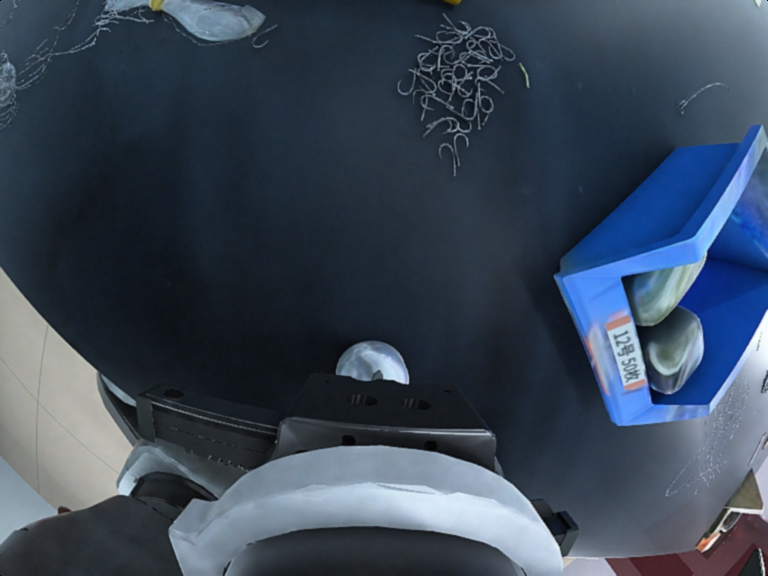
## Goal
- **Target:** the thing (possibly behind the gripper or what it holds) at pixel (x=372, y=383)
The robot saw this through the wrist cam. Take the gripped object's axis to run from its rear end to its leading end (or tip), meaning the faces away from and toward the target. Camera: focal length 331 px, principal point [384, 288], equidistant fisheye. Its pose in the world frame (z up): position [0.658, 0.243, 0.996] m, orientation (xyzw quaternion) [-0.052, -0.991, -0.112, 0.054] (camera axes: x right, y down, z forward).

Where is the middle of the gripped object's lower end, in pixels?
[374, 386]
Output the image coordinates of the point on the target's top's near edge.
[366, 351]
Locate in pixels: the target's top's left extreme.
[337, 389]
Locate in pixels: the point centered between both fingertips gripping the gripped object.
[373, 391]
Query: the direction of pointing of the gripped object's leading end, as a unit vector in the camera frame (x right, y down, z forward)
[0.01, -0.21, 0.98]
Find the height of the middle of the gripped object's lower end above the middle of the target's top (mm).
7.6
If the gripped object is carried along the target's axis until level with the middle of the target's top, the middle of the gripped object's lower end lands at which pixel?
[373, 379]
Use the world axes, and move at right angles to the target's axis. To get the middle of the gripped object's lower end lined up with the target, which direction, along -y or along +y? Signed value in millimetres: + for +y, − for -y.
2.6
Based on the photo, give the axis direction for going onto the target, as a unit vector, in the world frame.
[0.00, 0.00, -1.00]
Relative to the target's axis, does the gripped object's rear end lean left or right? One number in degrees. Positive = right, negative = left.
-7
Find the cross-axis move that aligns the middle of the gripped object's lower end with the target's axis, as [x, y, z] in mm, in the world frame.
[0.5, 2.6, 0.0]
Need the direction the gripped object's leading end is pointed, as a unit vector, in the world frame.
[-0.12, 0.01, -0.99]
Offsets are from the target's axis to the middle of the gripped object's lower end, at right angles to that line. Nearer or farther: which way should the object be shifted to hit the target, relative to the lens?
Farther
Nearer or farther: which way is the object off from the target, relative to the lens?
Nearer
